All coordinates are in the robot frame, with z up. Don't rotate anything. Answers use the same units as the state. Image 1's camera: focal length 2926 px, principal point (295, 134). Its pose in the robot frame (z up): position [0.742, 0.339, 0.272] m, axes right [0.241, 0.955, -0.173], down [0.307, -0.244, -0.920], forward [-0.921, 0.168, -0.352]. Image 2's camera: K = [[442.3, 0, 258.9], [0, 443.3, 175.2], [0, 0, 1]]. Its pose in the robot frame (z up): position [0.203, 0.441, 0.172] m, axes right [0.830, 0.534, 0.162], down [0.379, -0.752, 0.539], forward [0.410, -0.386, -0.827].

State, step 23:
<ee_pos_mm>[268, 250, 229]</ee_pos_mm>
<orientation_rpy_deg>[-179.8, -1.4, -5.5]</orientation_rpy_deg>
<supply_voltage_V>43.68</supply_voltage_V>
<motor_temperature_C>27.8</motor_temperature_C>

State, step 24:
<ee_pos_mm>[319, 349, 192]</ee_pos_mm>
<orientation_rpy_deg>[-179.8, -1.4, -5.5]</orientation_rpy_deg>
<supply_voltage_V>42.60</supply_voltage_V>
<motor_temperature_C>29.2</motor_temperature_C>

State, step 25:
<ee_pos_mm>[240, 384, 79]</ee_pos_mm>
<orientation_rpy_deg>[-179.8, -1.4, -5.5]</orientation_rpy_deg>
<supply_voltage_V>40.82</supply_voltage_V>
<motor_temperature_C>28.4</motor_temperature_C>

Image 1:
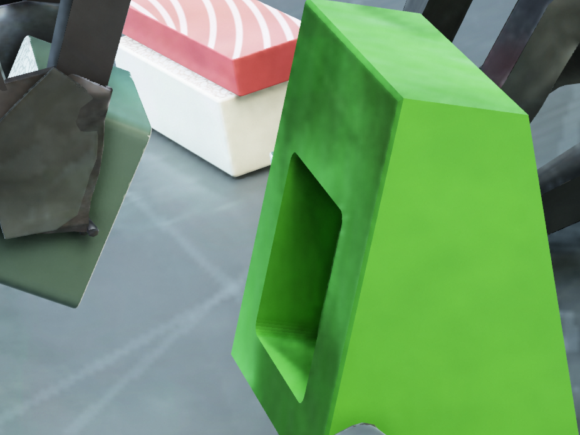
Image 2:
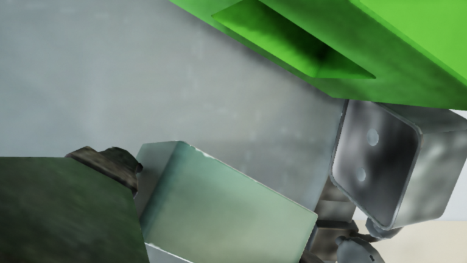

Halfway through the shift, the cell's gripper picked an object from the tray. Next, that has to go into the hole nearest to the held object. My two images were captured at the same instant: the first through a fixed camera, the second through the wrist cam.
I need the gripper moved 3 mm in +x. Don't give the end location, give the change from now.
[3, 0, 0]
